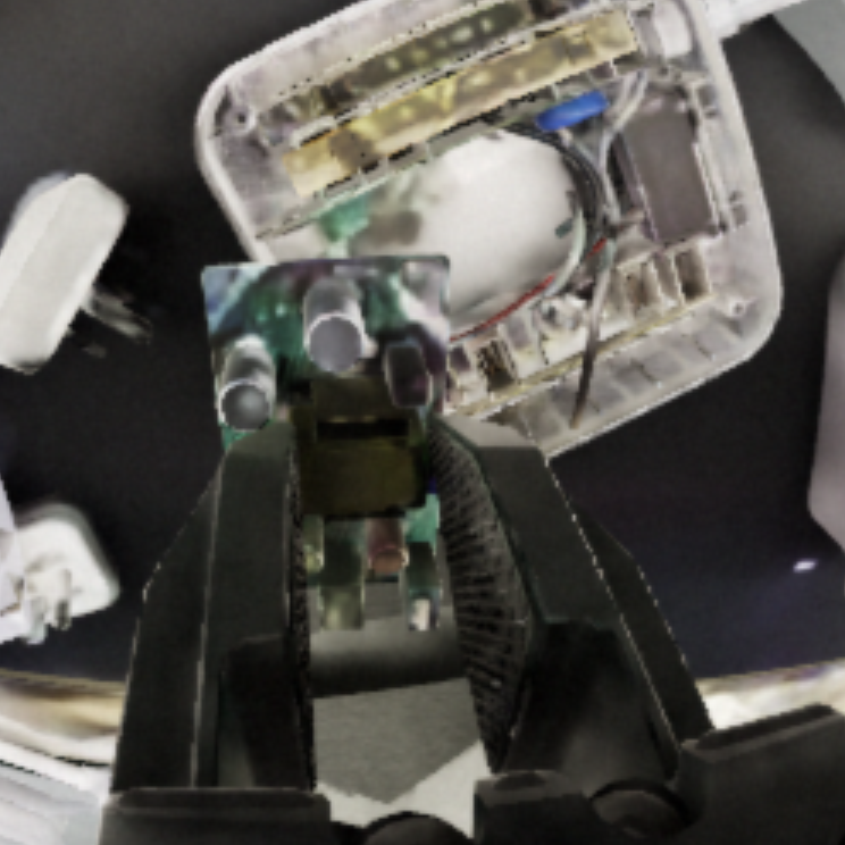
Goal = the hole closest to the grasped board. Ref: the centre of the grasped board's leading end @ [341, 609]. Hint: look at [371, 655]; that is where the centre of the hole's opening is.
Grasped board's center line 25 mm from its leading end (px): [338, 499]
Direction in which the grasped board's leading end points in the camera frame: [0.04, 0.86, 0.51]
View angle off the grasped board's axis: 44°
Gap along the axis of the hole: 9.4 mm
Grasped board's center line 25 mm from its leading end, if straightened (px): [313, 496]
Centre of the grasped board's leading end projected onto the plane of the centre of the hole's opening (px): [350, 643]
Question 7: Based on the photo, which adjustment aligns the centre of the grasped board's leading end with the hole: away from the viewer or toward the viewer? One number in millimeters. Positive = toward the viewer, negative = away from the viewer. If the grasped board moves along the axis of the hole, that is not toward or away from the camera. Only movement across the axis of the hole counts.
+4.3
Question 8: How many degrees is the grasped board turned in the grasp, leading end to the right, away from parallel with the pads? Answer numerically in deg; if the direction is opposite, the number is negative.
0
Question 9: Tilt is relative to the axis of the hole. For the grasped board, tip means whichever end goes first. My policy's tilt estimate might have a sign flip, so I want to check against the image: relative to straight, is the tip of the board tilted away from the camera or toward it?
The tip is tilted away from the camera.
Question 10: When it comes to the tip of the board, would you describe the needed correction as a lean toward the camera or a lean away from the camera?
Toward
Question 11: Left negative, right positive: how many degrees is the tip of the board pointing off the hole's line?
-8°
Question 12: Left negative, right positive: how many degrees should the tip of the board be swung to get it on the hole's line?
8°
